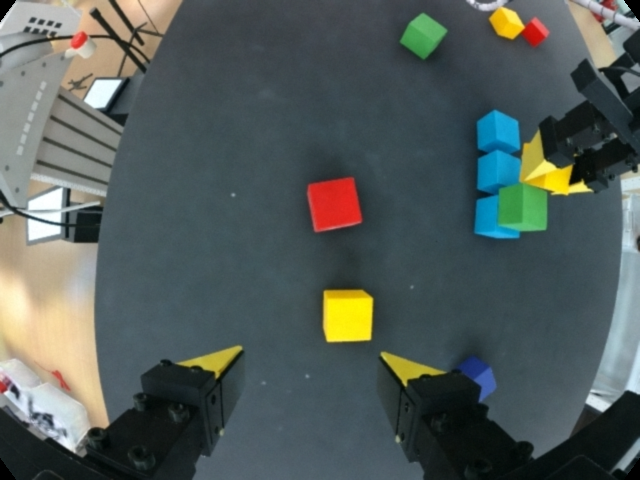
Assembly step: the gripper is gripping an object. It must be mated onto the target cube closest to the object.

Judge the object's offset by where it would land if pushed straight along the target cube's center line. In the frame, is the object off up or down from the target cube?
down
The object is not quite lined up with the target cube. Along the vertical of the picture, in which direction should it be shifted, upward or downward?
Upward
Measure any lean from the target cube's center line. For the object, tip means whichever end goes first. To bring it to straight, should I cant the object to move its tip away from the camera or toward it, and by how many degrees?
Tip toward the camera, 11°
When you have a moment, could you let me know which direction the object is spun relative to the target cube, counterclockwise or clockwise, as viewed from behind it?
Counterclockwise
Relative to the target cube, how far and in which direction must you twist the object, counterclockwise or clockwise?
Twist it 5° clockwise.
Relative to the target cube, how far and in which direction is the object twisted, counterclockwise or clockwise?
It's twisted 5° counterclockwise.
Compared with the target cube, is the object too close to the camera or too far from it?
Too far
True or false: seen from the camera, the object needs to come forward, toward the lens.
True
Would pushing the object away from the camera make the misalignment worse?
Yes
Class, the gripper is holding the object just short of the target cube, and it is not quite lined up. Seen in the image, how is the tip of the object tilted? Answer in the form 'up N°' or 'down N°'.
up 16°
